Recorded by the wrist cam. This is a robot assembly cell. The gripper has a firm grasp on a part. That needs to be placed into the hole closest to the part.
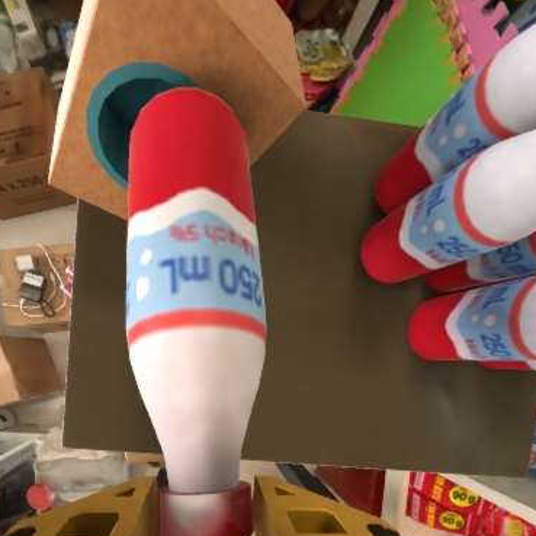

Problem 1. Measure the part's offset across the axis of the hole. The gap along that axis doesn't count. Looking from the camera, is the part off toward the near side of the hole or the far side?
Near side
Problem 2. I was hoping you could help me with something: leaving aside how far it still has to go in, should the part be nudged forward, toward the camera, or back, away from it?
back
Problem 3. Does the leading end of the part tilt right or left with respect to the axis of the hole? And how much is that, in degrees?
Left, 0.9 deg
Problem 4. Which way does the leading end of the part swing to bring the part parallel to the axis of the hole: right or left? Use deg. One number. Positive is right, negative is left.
+0.9
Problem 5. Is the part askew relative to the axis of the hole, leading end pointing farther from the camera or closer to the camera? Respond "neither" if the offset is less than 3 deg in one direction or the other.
neither
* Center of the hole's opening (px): (158, 147)
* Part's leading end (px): (189, 149)
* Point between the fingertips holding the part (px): (206, 485)
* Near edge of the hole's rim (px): (154, 77)
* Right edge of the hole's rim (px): (214, 152)
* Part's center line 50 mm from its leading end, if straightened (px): (192, 257)
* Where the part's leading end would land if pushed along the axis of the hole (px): (188, 135)
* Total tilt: 1.3 deg
